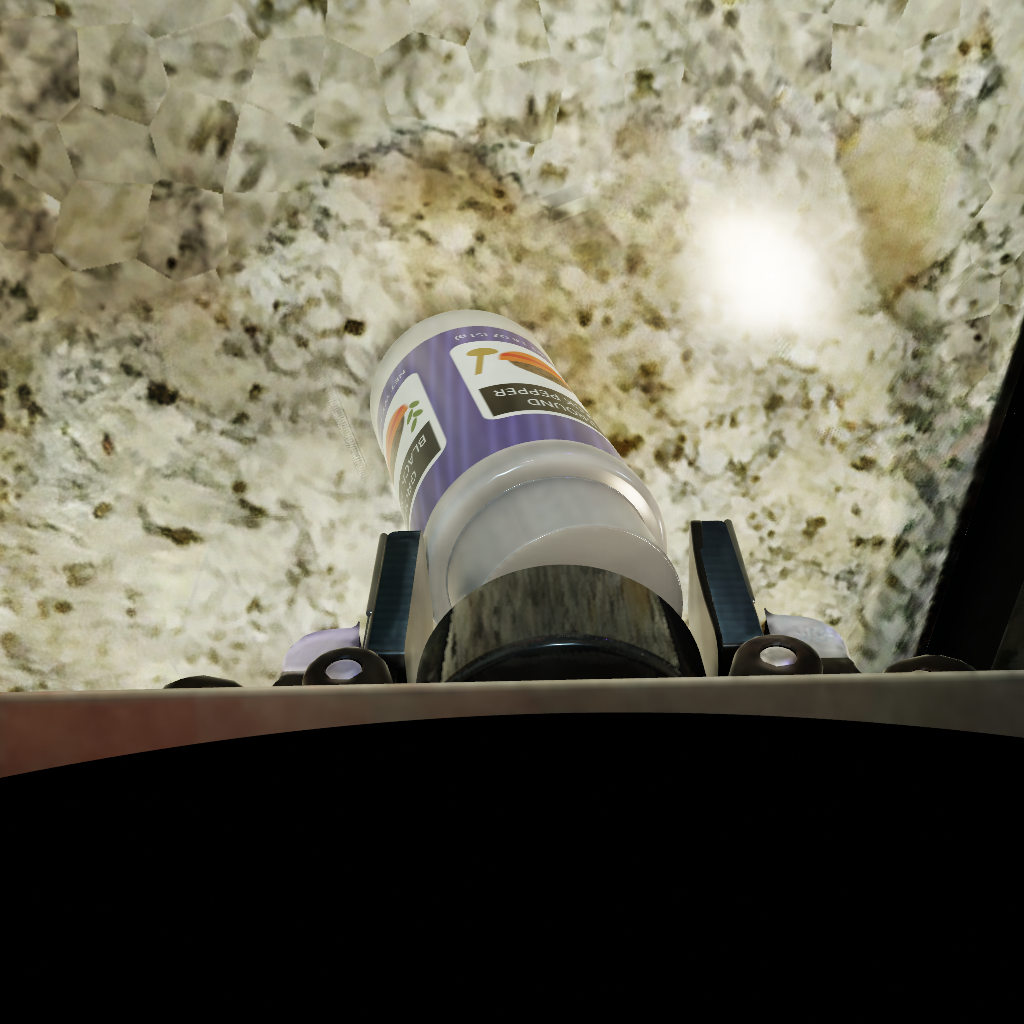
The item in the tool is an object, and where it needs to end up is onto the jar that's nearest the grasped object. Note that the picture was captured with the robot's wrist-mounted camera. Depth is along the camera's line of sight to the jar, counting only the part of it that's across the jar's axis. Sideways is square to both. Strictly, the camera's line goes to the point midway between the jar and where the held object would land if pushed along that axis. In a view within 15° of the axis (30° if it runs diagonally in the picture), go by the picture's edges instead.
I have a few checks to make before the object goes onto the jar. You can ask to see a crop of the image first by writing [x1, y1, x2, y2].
[170, 320, 790, 940]
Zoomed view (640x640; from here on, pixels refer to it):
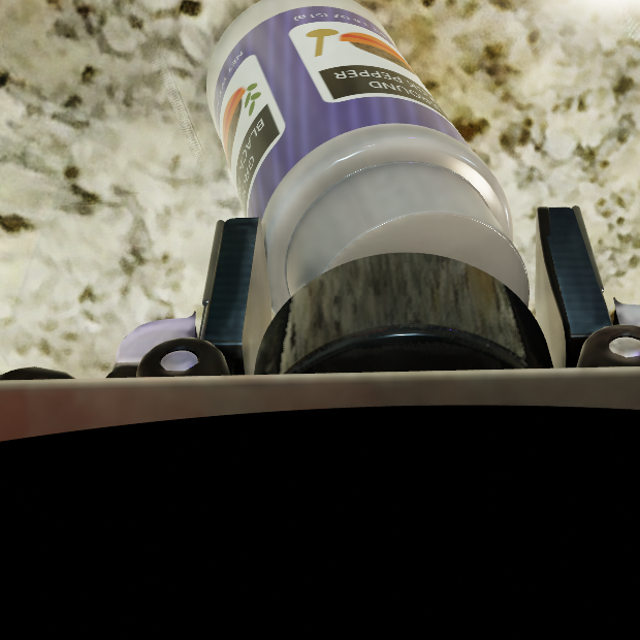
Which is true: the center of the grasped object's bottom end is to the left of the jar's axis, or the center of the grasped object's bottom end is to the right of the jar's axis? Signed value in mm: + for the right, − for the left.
-7.2
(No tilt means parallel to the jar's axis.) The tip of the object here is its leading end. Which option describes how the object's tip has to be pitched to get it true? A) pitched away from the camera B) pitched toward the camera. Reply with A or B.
B
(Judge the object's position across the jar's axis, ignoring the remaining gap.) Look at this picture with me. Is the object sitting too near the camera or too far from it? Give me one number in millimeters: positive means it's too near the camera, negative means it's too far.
+4.2 mm
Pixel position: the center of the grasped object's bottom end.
(402, 384)
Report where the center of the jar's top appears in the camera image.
(420, 314)
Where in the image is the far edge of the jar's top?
(457, 396)
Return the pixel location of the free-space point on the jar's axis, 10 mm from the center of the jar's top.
(437, 348)
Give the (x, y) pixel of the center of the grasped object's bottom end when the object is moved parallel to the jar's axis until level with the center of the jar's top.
(372, 314)
